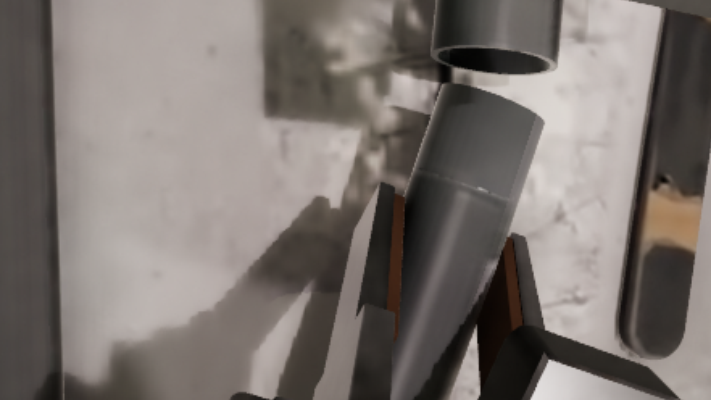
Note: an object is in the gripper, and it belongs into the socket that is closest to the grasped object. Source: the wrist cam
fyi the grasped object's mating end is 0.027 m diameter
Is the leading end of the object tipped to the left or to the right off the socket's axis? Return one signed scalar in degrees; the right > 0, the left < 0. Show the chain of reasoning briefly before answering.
Leading end at [493, 105]
50 mm back along its center line: [421, 298]
If it were straight, that would be at [472, 309]
The difference has a component of 51.4 px to the left
At about 4.16 px/mm, that's 51.4 / 4.16 = 12.4 mm
Its back end leans asin(12.4 / 50) = 14° that way, so its leading end points to the right
So: 14

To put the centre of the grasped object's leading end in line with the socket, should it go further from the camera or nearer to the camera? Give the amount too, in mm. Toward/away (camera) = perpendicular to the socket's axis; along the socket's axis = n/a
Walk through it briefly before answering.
Leading end at [493, 105], socket at [493, 59]
Gap along the axis ≈ 13.5 mm
Pushed straight in, it lands at [498, 50]
Its miss has a component of 9.3 px nearer to the camera
Scale that way ≈ 0.86 px/mm
Offset = 9.3 / 0.86 = 10.8 mm
So: further, 10.8 mm
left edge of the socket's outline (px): [437, 54]
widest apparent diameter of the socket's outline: 114 px
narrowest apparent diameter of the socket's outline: 24 px
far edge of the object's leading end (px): [491, 115]
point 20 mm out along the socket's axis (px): [485, 136]
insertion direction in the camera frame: [0.10, -0.99, 0.06]
